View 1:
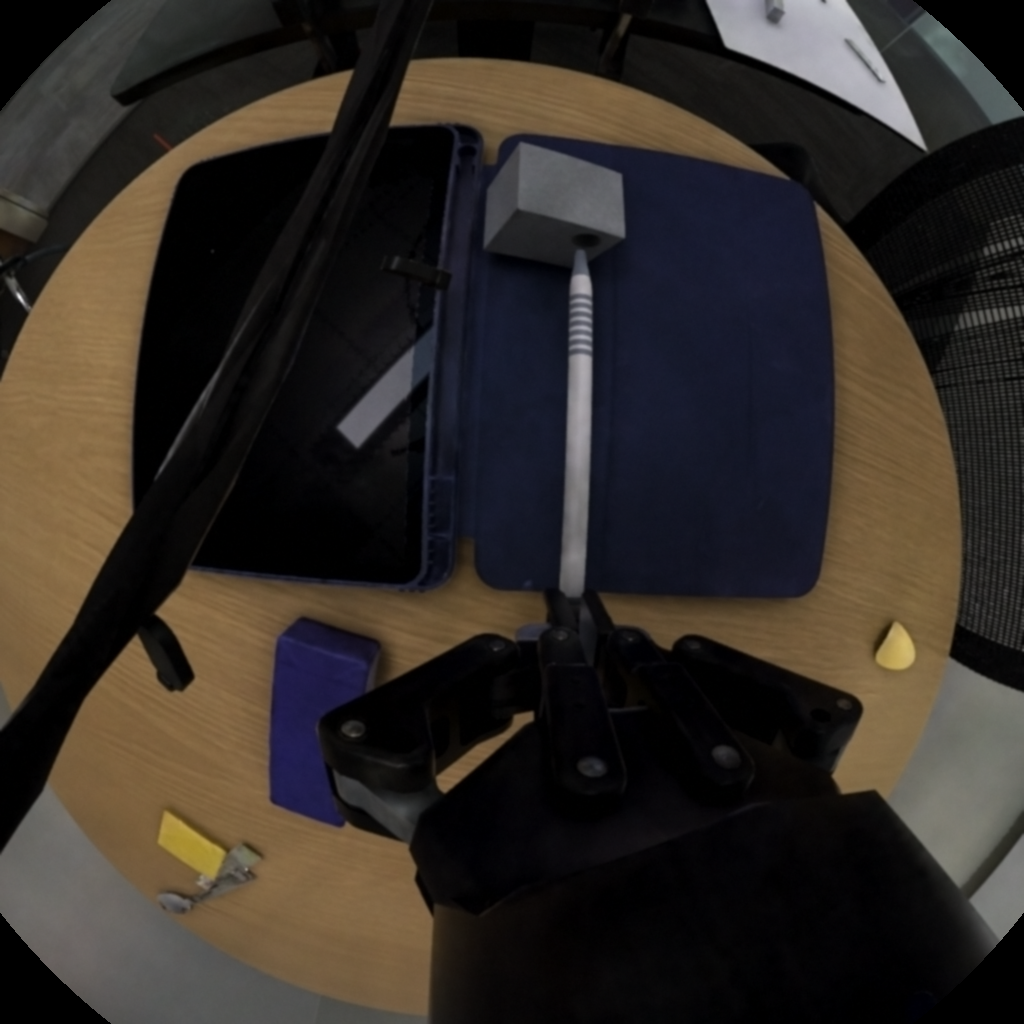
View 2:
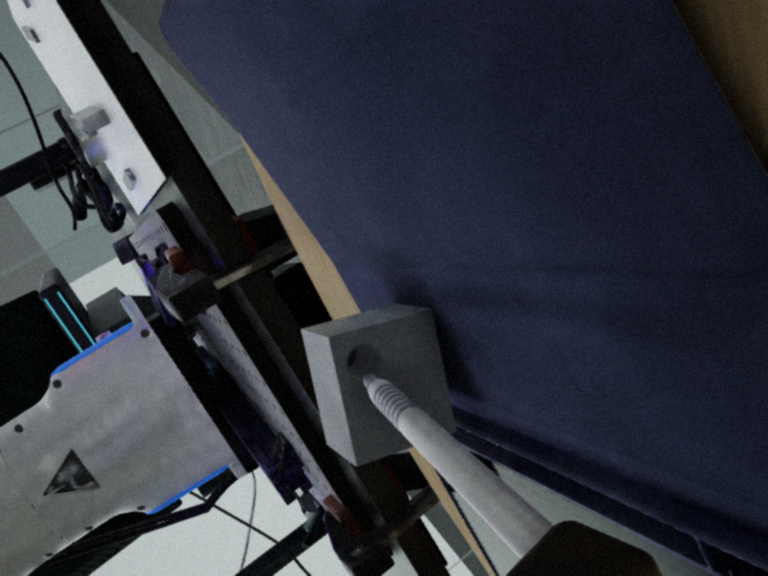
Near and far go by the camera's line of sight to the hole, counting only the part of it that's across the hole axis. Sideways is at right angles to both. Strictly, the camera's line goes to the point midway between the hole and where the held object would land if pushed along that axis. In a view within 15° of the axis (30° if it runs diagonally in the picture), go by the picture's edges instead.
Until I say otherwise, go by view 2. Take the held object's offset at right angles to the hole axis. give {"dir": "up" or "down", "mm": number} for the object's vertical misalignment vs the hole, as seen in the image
{"dir": "down", "mm": 5.3}
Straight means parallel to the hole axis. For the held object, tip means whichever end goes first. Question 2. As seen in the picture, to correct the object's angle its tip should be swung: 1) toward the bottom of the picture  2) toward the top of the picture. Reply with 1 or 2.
1
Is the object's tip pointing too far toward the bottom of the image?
No
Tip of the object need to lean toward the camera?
Yes
